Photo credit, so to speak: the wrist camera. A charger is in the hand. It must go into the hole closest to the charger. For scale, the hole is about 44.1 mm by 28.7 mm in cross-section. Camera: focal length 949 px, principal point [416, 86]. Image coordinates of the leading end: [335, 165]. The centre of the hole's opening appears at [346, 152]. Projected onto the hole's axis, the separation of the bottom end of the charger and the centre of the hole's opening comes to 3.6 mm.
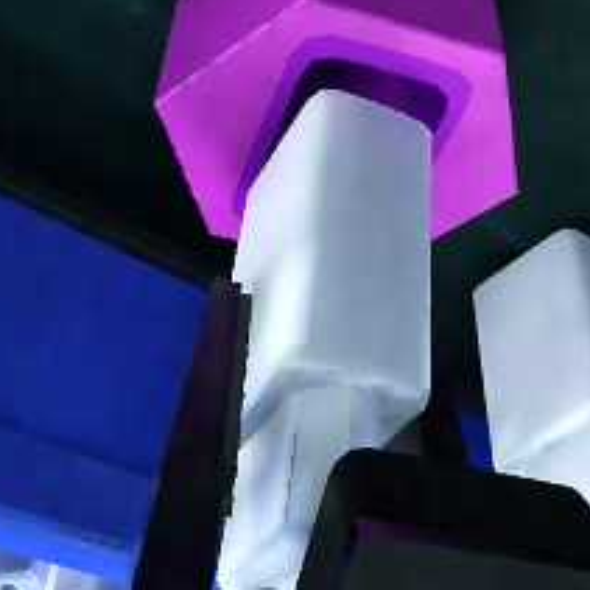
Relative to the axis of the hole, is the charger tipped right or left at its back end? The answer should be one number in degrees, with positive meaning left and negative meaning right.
4
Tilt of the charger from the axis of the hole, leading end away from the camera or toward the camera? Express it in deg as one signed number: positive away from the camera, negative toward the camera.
-3
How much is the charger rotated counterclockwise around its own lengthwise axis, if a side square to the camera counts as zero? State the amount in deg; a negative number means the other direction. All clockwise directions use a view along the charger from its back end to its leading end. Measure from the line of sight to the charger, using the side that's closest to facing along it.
-21
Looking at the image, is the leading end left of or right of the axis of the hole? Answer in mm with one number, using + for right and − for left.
-2.0
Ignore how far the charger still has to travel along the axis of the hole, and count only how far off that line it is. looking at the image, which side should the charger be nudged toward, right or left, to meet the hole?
right
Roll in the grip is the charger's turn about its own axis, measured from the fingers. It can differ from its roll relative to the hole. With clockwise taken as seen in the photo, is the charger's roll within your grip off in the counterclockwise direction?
No
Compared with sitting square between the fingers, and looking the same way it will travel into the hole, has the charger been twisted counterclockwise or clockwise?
clockwise
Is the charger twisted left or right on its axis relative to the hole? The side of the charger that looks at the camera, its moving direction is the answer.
right
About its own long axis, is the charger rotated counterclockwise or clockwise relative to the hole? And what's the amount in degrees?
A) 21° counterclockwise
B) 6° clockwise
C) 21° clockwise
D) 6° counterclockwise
B
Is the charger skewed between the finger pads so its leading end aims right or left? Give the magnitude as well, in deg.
0°
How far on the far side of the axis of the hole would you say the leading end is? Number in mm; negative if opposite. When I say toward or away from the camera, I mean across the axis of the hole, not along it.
-0.1
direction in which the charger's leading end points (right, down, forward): [0.02, -0.69, 0.72]
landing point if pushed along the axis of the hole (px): [335, 152]
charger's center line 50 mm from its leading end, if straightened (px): [332, 400]
